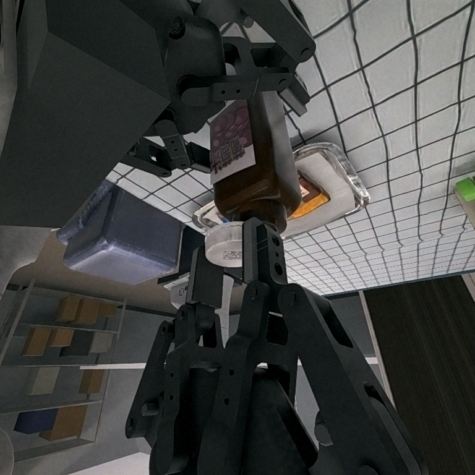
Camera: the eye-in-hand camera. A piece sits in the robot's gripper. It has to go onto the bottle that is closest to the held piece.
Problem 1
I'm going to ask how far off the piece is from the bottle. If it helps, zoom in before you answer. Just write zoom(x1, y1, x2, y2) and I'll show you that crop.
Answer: zoom(130, 140, 310, 320)
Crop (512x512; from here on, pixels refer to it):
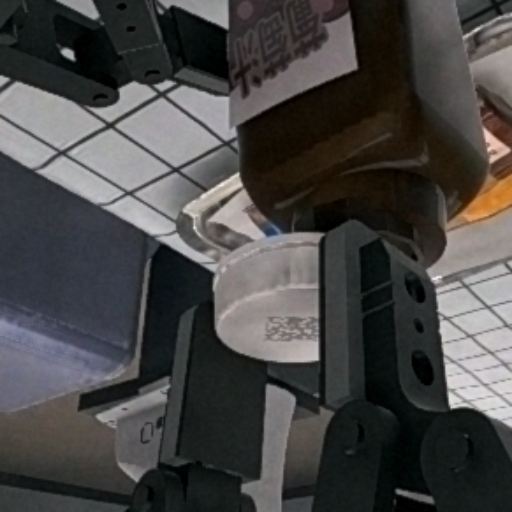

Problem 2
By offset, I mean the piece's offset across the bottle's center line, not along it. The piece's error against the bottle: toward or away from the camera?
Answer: Toward

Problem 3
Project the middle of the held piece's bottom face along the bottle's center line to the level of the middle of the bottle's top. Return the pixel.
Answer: (299, 241)

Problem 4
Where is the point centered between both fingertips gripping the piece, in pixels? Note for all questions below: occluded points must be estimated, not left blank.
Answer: (290, 307)

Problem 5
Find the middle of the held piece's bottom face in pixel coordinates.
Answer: (299, 279)

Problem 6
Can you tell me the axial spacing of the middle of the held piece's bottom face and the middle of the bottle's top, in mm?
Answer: 10.1 mm

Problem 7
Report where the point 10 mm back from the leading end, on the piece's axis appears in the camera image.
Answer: (302, 318)

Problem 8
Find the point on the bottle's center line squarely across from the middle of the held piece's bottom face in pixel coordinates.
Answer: (359, 300)

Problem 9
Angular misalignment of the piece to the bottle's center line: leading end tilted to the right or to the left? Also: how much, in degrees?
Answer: Left, 2°

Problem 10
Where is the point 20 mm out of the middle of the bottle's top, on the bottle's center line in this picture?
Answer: (361, 338)

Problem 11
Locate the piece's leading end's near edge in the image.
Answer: (294, 232)

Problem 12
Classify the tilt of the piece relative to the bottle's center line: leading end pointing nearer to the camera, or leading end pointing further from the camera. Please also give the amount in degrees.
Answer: Further, 1°

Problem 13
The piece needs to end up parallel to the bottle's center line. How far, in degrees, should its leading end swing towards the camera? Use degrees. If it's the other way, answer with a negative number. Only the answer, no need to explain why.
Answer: 1

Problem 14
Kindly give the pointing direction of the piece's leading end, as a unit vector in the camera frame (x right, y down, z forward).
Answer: [-0.05, -0.87, 0.49]

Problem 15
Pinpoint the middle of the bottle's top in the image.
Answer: (357, 264)

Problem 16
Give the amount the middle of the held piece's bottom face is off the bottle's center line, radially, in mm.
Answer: 18.4 mm
